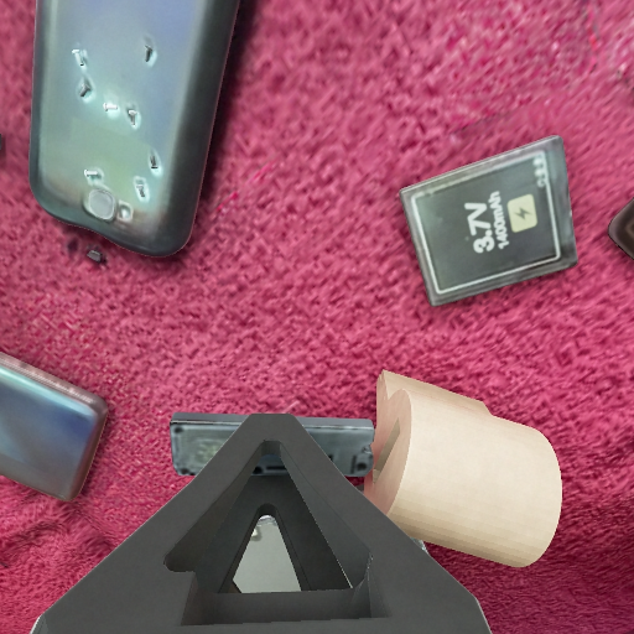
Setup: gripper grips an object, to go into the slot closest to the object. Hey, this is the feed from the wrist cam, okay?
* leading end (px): x=374, y=448
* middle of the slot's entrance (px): x=385, y=453
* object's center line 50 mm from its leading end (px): x=223, y=446
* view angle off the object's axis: 76°
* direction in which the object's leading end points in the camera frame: [0.99, 0.05, 0.10]
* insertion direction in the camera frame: [0.95, 0.30, 0.04]
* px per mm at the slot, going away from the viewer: 0.9
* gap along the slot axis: 4.2 mm
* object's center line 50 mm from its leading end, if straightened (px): x=231, y=406
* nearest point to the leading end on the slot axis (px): x=373, y=449
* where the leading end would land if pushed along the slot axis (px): x=386, y=452

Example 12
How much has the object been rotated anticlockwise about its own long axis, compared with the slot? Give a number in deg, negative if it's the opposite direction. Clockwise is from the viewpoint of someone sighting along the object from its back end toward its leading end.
2

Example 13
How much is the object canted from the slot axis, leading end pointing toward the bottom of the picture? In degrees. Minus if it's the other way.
-15

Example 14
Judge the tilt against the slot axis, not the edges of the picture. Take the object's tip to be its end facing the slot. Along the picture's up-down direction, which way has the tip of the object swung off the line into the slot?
Upward
